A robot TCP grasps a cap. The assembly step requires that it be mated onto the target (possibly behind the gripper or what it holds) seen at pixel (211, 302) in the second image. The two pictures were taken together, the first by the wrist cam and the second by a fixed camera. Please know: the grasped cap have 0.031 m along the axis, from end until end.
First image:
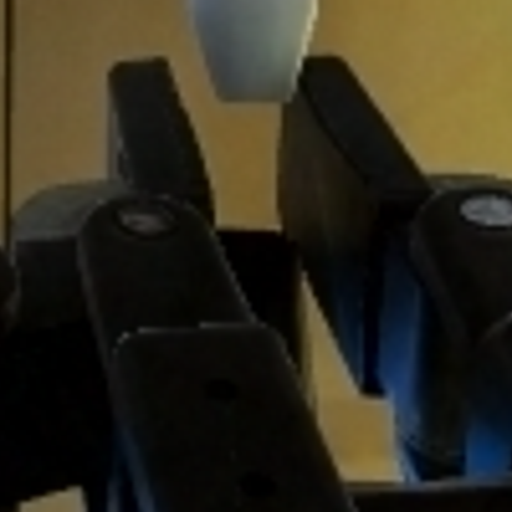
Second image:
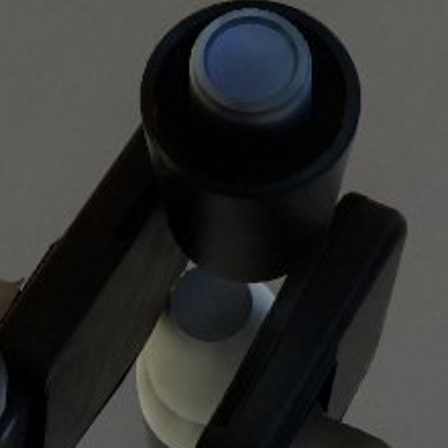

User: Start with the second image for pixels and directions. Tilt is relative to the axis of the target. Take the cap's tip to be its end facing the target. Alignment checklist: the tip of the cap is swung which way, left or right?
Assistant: left
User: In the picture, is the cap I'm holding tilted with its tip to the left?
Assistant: Yes
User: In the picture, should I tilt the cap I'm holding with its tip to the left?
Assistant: No
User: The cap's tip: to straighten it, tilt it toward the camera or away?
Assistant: Away, by 5°.
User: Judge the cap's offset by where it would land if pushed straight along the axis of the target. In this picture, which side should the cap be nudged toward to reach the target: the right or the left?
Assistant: It should be nudged toward the left.
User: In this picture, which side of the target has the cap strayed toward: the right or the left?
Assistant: It has strayed toward the right.
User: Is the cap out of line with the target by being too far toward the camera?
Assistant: No
